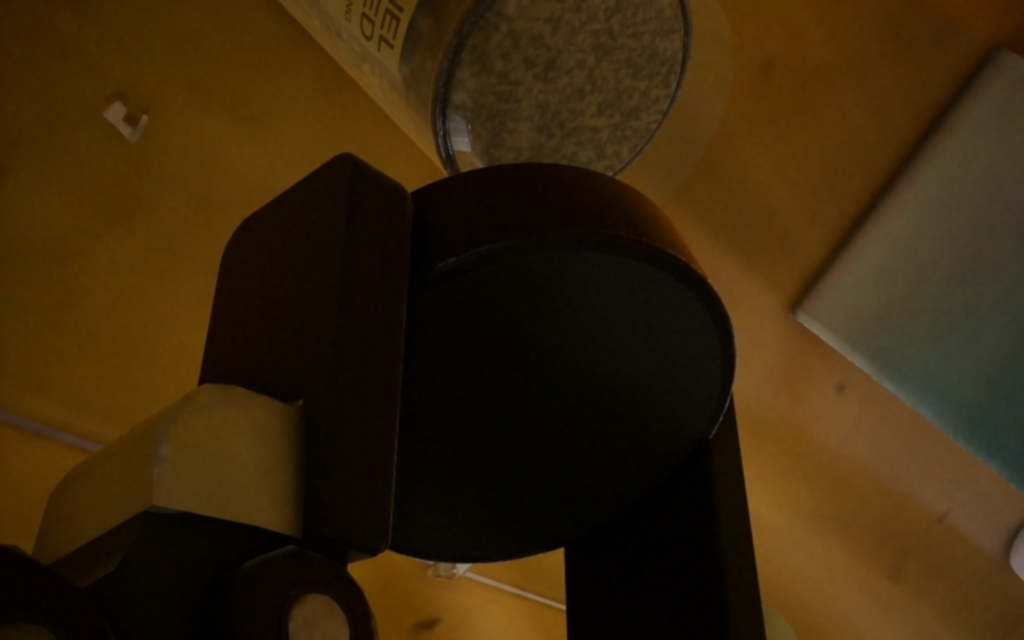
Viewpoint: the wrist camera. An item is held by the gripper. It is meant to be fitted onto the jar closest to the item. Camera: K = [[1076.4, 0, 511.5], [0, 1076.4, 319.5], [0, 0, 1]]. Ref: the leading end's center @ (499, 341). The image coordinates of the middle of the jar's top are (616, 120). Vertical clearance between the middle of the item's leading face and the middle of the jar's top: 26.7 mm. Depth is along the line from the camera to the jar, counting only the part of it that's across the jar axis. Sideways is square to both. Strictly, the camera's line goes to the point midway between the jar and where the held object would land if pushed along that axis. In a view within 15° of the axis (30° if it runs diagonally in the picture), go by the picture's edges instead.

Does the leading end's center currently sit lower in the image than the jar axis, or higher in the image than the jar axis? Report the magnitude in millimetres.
lower, 28.7 mm
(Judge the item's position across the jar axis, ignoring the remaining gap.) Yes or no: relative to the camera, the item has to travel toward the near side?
No
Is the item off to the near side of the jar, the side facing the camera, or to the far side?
near
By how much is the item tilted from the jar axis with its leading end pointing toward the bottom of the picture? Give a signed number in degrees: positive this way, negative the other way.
-12
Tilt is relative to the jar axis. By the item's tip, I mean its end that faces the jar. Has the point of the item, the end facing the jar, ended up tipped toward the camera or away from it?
Away from it
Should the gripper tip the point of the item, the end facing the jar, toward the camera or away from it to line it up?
Toward the camera
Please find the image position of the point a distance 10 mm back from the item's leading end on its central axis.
(523, 404)
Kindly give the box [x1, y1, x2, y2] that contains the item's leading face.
[290, 161, 692, 485]
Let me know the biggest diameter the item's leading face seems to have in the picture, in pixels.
417 px
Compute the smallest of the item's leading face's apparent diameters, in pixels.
308 px
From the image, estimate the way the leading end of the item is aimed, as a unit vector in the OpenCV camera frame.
[-0.26, -0.62, 0.74]
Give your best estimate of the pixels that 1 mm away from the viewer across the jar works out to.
5.1
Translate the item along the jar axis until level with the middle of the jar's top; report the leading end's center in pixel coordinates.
(387, 214)
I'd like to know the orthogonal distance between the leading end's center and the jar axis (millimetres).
34.4 mm
